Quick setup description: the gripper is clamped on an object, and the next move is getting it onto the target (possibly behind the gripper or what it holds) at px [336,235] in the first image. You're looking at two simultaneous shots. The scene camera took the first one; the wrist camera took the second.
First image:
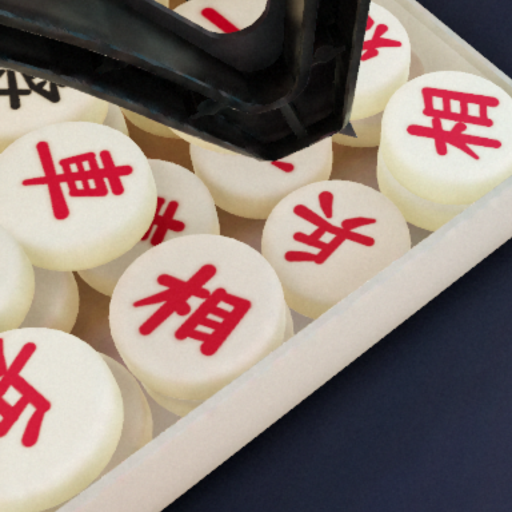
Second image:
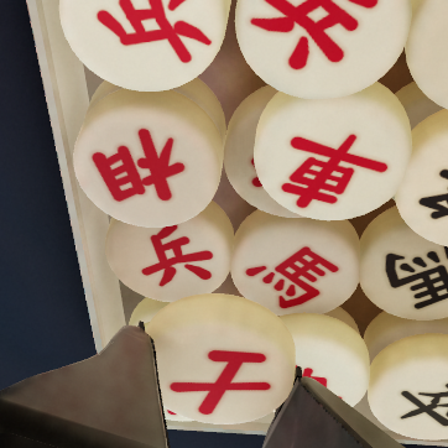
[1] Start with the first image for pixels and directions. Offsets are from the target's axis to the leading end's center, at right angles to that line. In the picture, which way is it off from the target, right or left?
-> left

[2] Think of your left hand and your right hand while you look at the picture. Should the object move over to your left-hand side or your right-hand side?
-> It should move over to the right-hand side.

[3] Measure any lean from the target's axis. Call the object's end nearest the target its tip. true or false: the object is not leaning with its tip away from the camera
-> true

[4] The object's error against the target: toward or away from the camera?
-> Away

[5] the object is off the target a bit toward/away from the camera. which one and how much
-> away, 8.0 mm

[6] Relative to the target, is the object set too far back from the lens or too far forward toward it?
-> Too far back from the lens, 8.0 mm.
